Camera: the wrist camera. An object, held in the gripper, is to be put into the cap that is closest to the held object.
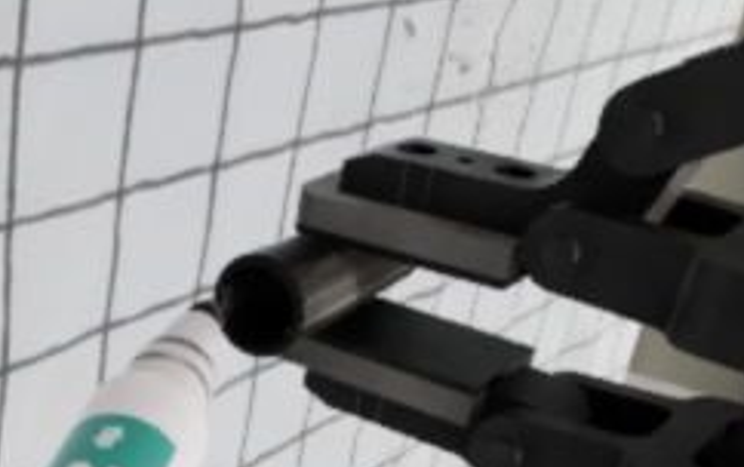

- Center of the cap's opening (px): [255, 307]
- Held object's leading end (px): [212, 303]
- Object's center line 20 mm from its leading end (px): [172, 379]
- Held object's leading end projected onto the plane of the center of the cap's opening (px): [283, 269]
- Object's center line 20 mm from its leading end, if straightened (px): [128, 342]
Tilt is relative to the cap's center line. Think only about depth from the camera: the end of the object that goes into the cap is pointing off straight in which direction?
Away from the camera
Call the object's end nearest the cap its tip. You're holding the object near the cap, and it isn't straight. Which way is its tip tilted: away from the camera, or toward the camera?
away
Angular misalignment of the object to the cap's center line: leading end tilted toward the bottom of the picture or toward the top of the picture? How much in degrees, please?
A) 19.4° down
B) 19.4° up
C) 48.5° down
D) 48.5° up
B
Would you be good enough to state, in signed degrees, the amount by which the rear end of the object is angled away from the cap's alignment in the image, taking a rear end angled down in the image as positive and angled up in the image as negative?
+19.4°
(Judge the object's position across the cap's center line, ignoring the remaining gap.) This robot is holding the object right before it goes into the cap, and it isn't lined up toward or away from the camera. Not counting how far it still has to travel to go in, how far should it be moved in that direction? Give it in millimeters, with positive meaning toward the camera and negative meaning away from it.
-7.2 mm
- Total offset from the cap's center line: 7.9 mm
